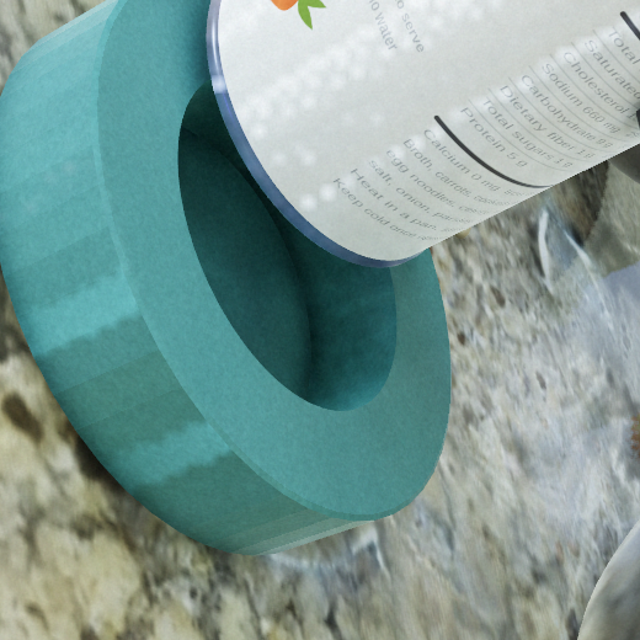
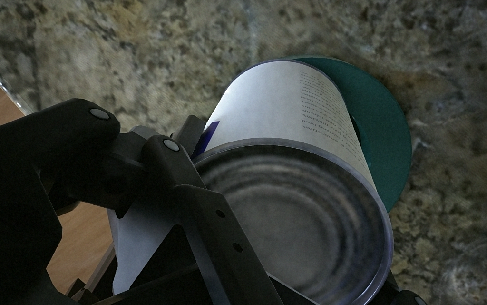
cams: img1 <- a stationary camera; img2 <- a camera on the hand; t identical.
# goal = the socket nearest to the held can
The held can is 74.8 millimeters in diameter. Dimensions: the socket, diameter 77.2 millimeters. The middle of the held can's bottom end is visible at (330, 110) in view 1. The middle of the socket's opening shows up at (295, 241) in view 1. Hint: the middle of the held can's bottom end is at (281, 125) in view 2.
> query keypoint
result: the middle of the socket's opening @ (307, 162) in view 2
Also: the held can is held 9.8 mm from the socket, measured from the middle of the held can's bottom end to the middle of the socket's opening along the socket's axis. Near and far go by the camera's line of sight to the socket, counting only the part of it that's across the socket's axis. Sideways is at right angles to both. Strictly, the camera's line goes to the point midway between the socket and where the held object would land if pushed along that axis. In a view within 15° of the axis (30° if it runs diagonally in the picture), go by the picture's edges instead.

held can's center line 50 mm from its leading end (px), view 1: (506, 6)
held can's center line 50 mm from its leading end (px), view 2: (277, 164)
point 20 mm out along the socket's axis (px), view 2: (311, 174)
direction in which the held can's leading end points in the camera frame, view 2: [0.12, -0.42, 0.90]
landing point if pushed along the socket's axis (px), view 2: (280, 121)
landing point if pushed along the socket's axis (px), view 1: (295, 127)
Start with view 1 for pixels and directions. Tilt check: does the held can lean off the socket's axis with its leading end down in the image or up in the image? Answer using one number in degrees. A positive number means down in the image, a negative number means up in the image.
3
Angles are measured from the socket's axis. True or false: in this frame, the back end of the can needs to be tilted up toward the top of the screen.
False
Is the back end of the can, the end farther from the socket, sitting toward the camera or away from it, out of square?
Toward the camera
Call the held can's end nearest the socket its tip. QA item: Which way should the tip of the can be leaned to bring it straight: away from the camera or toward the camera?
The tip should be leaned 7° toward the camera.
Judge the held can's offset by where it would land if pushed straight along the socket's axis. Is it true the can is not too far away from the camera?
No
